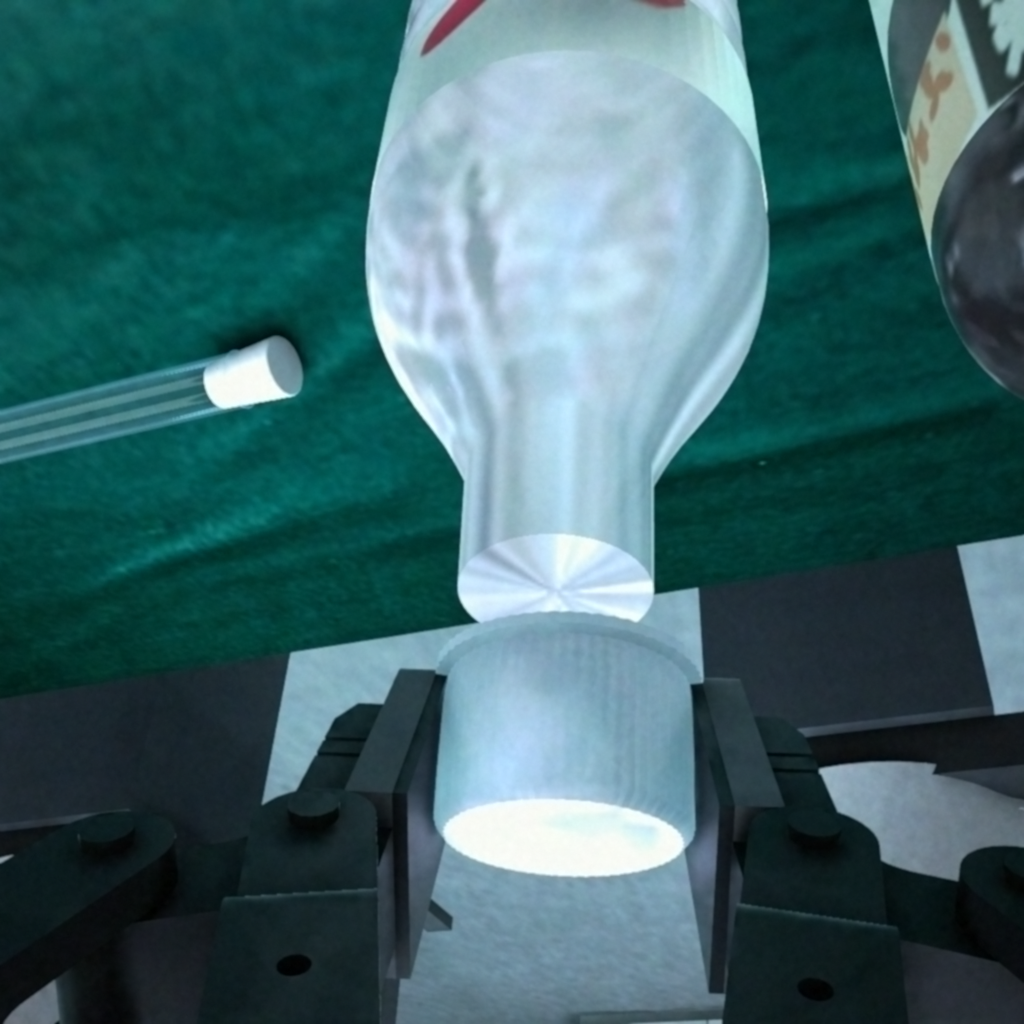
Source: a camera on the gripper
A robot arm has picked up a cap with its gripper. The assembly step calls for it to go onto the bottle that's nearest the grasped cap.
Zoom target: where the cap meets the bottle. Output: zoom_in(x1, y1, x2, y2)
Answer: zoom_in(330, 460, 790, 920)
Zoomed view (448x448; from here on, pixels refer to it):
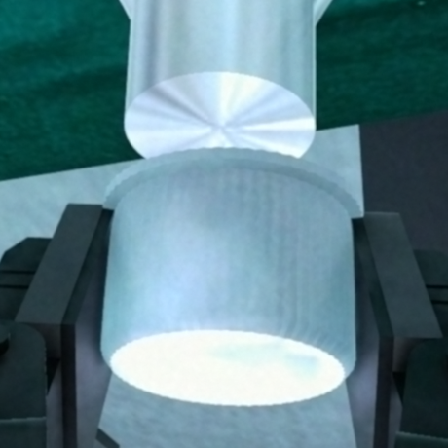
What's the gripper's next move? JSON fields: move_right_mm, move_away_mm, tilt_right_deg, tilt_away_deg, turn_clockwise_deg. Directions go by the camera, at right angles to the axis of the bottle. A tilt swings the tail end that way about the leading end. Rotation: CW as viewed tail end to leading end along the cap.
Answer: {"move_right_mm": -2.0, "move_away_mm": -4.3, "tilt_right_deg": 1, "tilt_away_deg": -4, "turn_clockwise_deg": 0}
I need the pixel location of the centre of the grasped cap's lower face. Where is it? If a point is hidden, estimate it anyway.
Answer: (232, 209)
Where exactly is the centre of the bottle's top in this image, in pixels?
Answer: (219, 130)
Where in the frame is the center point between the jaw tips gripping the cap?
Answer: (230, 293)
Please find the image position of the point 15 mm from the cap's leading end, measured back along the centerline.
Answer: (228, 316)
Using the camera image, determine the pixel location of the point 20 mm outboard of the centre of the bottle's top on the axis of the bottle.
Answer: (215, 263)
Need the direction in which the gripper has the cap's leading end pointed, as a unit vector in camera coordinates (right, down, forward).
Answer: [0.06, -0.83, 0.55]
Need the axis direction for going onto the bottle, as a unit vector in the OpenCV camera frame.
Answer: [0.05, -0.79, 0.61]
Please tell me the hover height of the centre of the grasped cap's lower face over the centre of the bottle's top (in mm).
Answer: 9.7
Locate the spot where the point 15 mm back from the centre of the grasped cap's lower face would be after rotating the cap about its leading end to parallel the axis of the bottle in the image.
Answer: (230, 313)
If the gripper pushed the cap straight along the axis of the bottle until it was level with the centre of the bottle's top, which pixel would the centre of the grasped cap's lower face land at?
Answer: (233, 147)
